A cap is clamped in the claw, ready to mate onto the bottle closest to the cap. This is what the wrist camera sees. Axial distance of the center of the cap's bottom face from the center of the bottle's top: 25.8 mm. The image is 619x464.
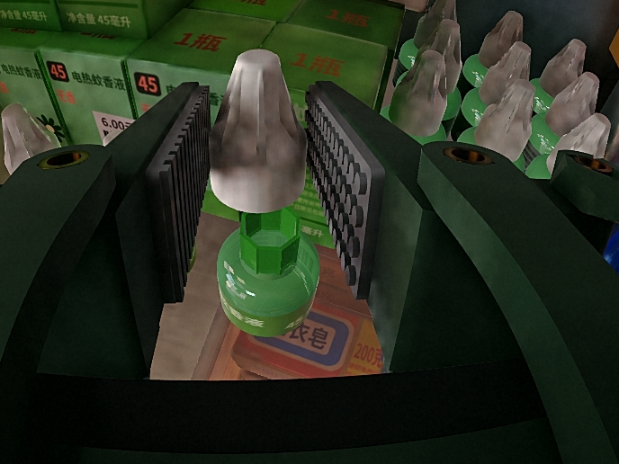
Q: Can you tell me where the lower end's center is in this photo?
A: (257, 179)

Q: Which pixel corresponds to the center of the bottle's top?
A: (270, 224)

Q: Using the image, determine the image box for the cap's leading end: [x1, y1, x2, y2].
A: [210, 150, 304, 213]

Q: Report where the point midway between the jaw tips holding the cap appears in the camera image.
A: (257, 124)

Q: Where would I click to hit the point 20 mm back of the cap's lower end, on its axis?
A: (258, 122)

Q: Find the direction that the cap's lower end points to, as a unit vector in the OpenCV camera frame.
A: [-0.02, 0.66, 0.75]

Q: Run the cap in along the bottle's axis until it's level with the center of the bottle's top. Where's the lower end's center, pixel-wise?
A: (257, 231)

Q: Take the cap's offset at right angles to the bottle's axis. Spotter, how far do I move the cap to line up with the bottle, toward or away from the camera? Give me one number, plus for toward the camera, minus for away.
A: -2.8 mm

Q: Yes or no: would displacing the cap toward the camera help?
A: No

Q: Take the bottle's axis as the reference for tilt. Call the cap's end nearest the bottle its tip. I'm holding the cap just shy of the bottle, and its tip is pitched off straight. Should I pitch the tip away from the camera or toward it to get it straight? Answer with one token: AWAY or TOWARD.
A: AWAY

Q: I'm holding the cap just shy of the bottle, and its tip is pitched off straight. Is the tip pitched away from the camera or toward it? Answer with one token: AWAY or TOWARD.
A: TOWARD

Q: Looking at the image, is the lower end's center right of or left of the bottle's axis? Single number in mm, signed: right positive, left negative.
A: -4.3

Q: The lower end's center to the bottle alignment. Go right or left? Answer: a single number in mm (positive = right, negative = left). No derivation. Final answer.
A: 4.3

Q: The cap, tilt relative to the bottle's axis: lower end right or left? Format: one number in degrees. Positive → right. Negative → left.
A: 0
